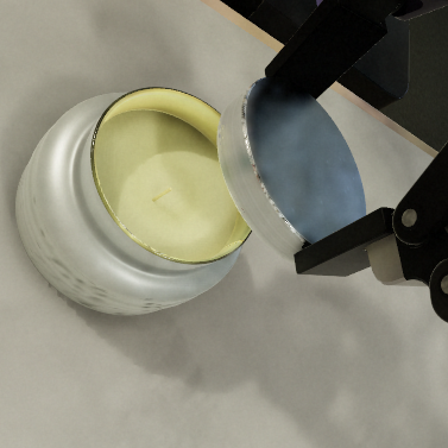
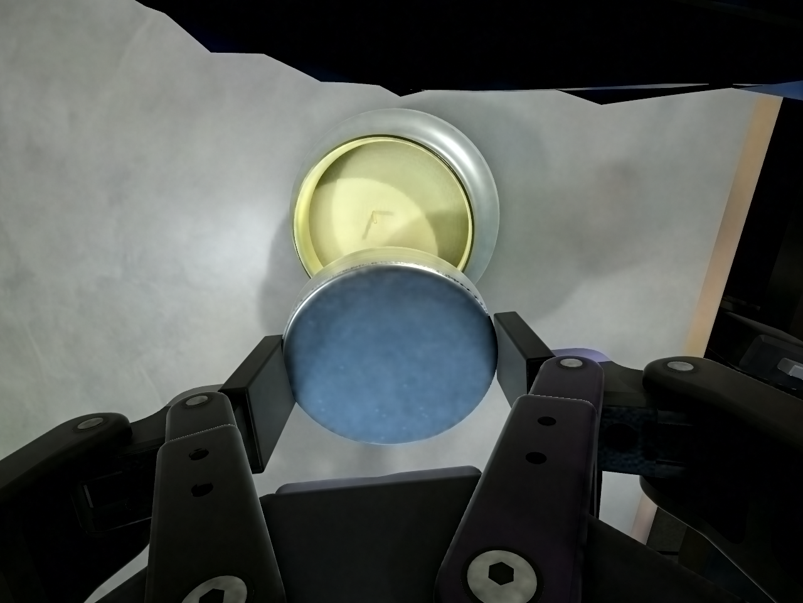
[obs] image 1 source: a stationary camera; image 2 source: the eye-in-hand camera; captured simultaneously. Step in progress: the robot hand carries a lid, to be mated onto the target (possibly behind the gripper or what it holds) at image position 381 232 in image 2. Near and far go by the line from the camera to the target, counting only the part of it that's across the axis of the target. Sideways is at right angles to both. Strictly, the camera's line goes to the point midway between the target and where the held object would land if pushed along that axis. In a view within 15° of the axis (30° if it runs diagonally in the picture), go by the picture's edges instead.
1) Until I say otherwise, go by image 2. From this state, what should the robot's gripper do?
Swing the lid's rear end 12° left and 4° closer to the camera, pivoting on its leading end. Shift the lid 19.5 mm left and 26.8 mm closer to the camera. Then guide it straight on.
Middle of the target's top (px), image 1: [187, 175]
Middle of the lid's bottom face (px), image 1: [287, 180]
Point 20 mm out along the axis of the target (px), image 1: [218, 151]
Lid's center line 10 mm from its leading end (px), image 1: [308, 168]
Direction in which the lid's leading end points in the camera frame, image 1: [-0.74, 0.27, 0.62]
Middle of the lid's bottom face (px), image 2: [389, 341]
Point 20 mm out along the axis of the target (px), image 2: [369, 243]
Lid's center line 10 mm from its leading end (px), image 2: [390, 359]
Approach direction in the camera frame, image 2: [0.12, -0.29, 0.95]
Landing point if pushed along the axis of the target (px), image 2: [394, 329]
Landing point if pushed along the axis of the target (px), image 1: [268, 190]
